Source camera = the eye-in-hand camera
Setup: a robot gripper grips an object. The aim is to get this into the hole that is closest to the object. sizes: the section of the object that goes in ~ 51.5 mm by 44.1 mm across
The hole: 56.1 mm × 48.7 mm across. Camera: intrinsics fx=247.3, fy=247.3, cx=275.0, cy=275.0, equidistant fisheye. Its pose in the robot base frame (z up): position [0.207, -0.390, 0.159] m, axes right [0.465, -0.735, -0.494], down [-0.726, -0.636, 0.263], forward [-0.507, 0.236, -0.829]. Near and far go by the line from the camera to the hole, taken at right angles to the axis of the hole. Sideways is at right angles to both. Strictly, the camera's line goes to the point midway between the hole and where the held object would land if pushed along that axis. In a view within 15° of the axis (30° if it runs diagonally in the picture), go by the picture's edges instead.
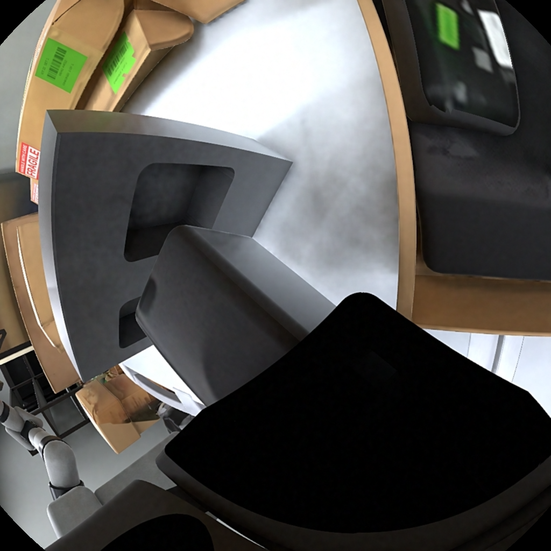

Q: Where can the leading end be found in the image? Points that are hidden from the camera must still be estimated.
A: (192, 271)

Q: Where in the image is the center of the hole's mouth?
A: (181, 211)

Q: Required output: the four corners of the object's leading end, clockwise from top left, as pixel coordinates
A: (170, 221), (246, 235), (207, 300), (131, 315)

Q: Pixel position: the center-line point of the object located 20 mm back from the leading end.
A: (223, 302)

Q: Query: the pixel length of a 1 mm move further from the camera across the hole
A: 1.3

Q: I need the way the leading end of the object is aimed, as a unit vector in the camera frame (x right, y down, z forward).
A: [-0.74, -0.61, 0.30]

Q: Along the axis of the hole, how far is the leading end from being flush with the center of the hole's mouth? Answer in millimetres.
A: 27.0 mm

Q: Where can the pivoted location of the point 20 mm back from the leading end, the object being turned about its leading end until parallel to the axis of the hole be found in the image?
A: (224, 303)

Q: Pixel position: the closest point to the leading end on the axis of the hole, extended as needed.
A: (217, 245)

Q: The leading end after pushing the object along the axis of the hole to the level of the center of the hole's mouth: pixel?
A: (158, 235)

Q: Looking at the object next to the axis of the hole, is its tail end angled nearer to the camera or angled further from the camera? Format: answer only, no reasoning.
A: Nearer

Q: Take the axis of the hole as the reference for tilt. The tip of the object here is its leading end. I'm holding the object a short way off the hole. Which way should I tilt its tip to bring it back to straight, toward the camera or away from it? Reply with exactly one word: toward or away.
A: toward

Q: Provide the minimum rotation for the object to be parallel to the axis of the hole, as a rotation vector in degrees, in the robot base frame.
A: [3, 0, -3]

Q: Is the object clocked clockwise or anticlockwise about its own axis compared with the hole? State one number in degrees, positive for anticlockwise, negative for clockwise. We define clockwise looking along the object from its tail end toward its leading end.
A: -15

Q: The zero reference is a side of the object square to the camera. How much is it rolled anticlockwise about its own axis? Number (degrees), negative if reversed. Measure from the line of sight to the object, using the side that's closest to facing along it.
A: 30

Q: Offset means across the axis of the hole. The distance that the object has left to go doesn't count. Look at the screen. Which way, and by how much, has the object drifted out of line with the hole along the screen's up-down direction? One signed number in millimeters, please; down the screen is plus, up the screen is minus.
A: +15.2 mm

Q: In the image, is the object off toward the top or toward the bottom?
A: Bottom

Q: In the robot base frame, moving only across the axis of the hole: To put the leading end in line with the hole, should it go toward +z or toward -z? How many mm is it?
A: -z, 9.6 mm

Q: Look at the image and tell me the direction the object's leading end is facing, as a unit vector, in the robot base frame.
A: [-0.06, 1.00, -0.04]

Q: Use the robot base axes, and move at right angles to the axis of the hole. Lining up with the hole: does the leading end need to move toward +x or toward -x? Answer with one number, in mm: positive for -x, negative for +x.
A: -11.7
